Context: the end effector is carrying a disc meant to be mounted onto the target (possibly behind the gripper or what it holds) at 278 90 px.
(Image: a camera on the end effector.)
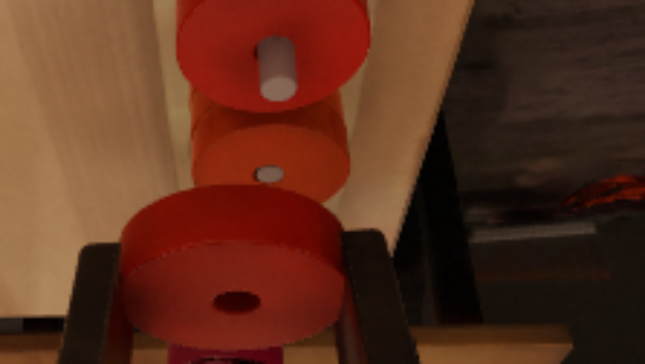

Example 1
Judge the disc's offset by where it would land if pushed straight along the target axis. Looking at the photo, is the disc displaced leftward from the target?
Yes
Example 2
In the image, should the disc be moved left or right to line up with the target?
Right
